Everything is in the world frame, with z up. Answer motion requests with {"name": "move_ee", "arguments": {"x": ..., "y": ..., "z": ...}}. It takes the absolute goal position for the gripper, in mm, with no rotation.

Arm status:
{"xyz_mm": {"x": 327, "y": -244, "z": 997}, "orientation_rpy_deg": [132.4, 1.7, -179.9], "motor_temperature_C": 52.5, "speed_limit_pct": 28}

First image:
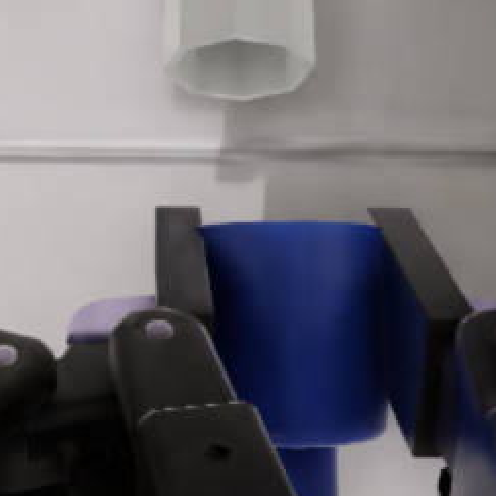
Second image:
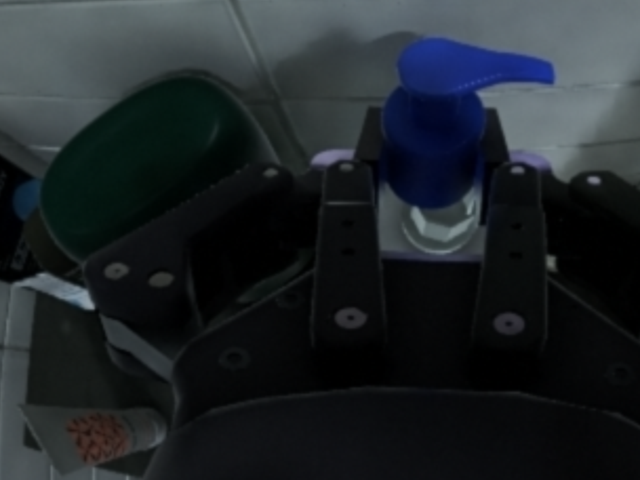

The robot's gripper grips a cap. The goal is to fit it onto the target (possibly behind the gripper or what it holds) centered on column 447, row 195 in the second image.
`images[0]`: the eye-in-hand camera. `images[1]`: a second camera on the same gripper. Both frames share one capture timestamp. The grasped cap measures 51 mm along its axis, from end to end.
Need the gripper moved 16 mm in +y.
{"name": "move_ee", "arguments": {"x": 327, "y": -228, "z": 997}}
